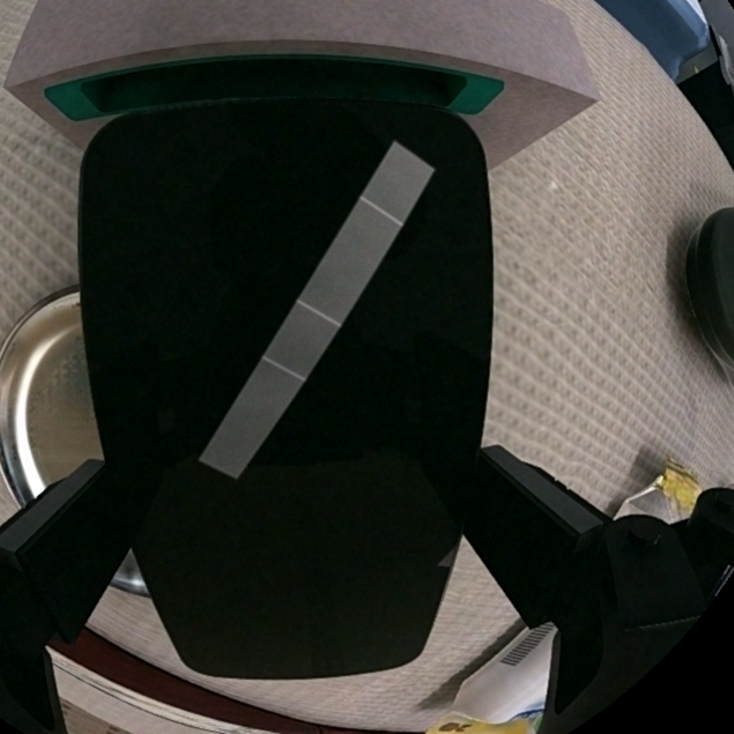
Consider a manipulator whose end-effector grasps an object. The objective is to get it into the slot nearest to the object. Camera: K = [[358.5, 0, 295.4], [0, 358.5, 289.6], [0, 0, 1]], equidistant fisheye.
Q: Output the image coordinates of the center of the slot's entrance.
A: [272, 79]
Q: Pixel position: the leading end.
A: [281, 101]
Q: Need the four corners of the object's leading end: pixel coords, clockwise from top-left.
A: [104, 113], [458, 103], [442, 117], [120, 126]
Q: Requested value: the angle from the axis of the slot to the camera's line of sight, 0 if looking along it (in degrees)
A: 54.0
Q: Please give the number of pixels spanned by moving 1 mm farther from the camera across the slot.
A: 2.7
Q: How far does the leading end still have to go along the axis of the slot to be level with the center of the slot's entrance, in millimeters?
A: 9.2 mm
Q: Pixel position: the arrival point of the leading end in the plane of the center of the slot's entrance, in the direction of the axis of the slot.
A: [280, 63]
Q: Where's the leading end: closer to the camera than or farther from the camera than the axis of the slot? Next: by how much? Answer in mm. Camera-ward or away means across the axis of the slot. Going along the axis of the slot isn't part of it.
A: 5.3 mm closer
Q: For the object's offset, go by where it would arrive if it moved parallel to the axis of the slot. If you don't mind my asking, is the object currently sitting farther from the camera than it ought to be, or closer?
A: closer
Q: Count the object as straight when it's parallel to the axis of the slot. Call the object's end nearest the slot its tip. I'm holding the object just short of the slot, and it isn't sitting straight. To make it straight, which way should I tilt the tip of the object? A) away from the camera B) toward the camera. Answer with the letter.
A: A
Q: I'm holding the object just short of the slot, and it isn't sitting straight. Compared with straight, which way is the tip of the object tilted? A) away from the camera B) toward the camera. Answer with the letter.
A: B
